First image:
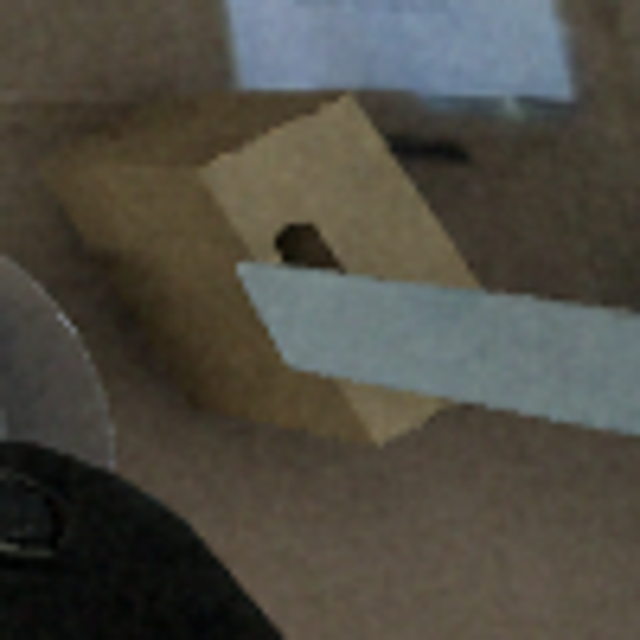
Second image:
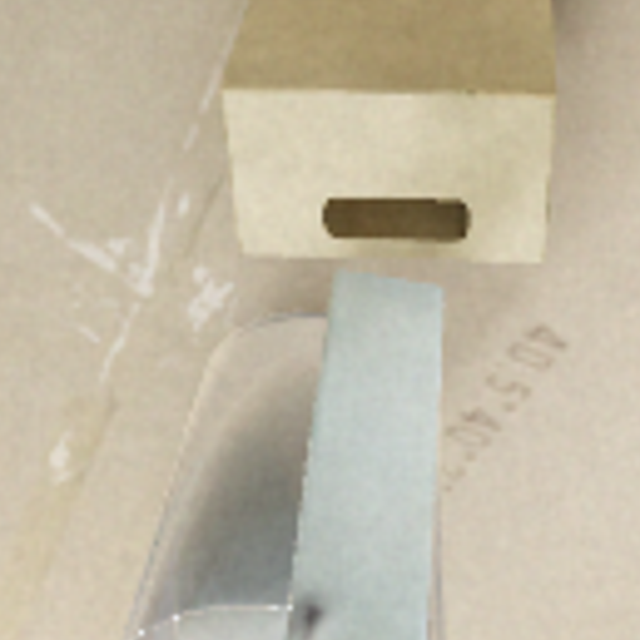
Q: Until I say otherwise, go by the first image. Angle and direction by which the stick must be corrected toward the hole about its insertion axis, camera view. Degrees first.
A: 7° counterclockwise
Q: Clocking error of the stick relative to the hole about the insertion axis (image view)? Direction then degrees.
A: CW 7 deg
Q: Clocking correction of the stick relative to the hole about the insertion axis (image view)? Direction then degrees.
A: CCW 7 deg
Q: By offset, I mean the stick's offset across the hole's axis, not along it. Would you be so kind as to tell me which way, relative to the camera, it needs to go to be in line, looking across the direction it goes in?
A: Away from the camera
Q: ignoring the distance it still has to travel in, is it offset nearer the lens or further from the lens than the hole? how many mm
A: nearer the lens, 12.4 mm
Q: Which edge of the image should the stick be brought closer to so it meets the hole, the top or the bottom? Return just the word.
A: top
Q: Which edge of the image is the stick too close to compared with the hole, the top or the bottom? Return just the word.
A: bottom
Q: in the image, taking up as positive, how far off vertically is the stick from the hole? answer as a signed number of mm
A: -5.9 mm
